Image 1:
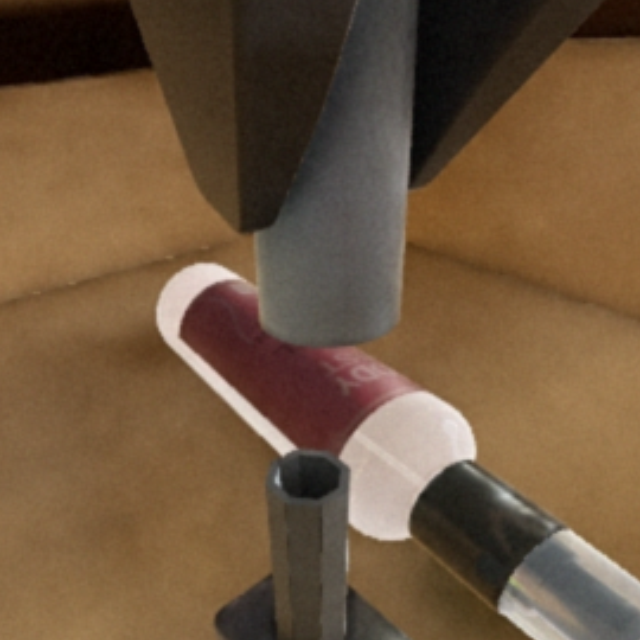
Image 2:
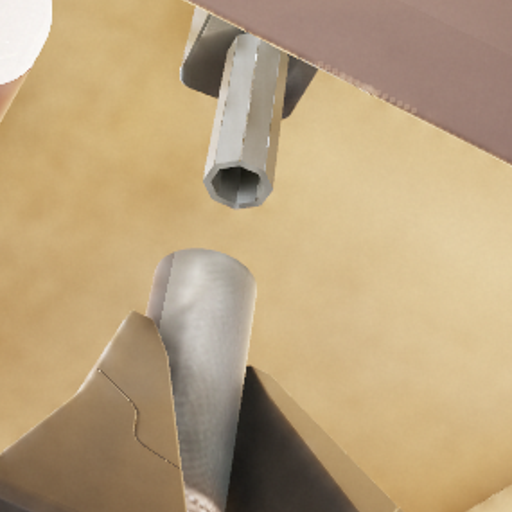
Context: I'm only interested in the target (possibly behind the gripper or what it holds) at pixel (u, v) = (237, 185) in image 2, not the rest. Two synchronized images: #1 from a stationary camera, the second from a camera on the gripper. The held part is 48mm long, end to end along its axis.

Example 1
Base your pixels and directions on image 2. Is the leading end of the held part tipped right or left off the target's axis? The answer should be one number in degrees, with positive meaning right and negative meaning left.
0

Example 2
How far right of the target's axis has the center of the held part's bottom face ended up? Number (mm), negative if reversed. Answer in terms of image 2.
-2.8

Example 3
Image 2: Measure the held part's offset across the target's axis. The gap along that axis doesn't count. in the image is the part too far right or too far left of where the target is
too far left

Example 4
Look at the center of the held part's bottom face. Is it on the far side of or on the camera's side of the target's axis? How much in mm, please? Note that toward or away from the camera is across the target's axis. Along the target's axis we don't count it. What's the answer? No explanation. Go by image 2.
Camera's side, 1.7 mm

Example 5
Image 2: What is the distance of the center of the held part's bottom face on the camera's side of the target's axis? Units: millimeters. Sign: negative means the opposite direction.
1.7
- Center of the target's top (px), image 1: (308, 476)
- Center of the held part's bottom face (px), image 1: (328, 314)
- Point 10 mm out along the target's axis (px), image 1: (306, 421)
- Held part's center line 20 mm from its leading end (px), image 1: (327, 138)
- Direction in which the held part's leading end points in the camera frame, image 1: [0.09, 0.83, 0.55]
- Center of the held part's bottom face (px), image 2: (205, 282)
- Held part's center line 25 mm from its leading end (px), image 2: (181, 414)
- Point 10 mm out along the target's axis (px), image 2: (231, 225)
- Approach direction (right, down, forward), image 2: [0.20, -0.64, 0.74]
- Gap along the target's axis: 25.4 mm
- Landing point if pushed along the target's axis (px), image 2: (223, 176)
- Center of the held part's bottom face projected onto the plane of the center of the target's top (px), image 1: (328, 469)
